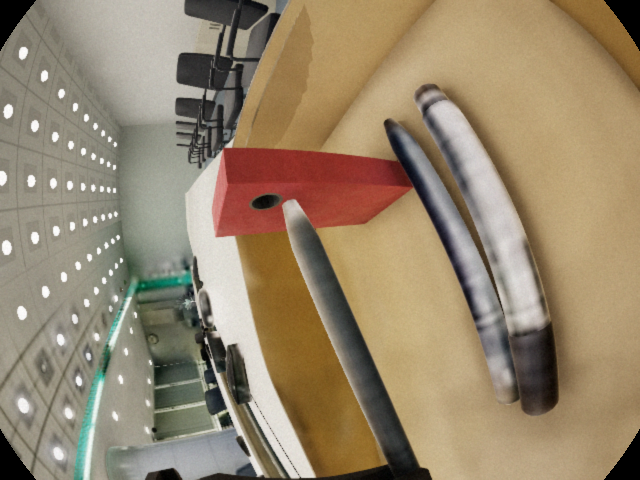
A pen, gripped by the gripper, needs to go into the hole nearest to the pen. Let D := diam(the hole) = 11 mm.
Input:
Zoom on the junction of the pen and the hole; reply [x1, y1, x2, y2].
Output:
[240, 160, 370, 290]
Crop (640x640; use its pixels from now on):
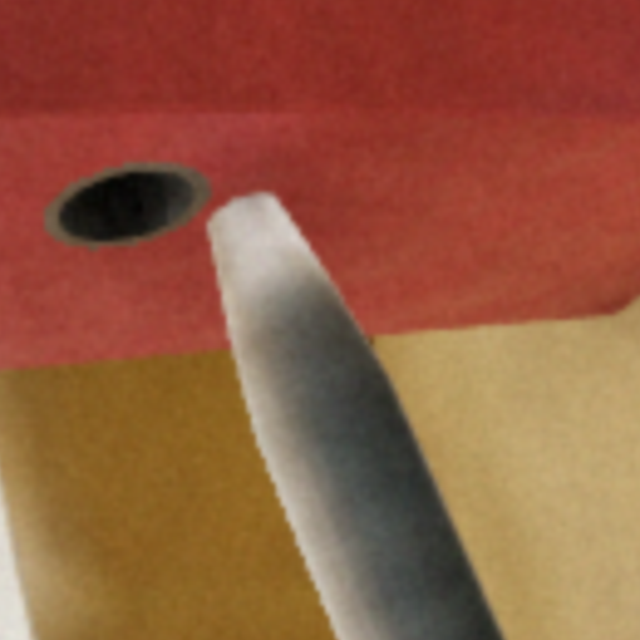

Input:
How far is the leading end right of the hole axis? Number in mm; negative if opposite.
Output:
9

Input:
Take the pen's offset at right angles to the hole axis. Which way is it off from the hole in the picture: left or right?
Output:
Right

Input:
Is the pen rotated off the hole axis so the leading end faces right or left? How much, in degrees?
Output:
7 degrees left

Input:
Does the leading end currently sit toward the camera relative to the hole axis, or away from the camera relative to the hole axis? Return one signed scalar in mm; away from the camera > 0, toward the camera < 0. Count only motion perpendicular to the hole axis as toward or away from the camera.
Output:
-1
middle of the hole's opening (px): (127, 207)
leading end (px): (242, 214)
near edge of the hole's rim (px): (116, 174)
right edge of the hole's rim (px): (195, 190)
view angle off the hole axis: 62 degrees
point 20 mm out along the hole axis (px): (180, 444)
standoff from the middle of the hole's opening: 3 mm
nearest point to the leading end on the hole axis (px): (135, 244)
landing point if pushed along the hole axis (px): (233, 177)
